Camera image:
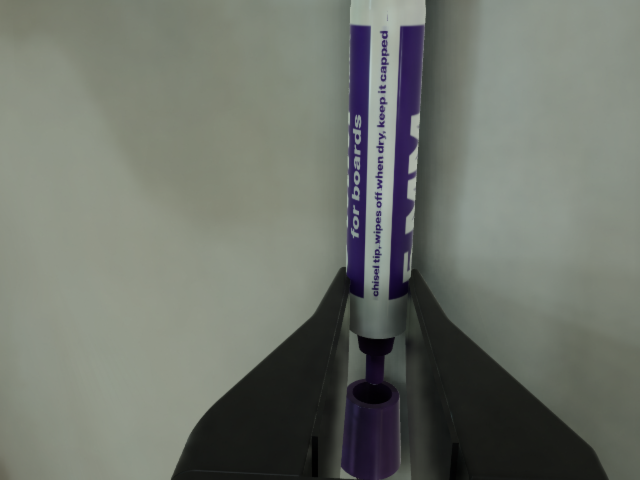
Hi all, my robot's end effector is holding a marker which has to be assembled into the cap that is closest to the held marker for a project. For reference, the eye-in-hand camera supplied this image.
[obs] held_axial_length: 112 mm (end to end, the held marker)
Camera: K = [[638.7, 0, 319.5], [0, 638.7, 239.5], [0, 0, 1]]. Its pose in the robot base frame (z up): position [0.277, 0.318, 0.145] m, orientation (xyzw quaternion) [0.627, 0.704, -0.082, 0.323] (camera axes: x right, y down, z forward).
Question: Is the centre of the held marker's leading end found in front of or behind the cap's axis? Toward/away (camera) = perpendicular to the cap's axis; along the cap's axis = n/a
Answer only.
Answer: in front
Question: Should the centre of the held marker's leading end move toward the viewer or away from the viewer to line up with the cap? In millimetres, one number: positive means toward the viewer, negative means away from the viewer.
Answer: -3.2
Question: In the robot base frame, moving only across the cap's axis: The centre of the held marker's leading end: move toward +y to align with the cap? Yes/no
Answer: no
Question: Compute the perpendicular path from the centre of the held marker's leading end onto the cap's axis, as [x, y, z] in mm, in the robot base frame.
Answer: [0.0, -1.9, -2.6]
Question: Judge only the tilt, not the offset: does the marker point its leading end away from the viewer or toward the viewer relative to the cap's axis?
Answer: away
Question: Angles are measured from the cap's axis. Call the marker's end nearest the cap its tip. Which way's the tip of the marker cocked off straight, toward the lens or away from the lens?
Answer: Away
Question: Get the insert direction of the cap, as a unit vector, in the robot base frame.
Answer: [1.00, 0.00, 0.01]
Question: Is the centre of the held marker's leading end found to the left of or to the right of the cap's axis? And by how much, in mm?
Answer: 0.5 mm right
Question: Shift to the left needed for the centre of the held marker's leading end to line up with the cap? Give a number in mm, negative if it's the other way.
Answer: 0.5
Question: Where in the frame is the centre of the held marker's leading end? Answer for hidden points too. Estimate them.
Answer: (374, 385)
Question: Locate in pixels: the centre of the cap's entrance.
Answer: (372, 392)
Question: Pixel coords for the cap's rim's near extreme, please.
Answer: (371, 404)
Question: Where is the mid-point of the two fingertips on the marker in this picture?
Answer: (380, 289)
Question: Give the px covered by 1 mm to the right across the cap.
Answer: 3.6
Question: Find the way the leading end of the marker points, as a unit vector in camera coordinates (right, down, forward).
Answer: [0.00, 0.93, 0.37]
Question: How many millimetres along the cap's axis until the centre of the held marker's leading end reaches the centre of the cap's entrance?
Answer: 4.6 mm
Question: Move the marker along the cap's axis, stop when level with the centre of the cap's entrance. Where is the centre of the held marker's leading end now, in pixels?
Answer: (373, 399)
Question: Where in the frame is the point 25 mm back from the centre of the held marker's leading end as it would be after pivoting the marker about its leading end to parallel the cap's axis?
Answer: (378, 302)
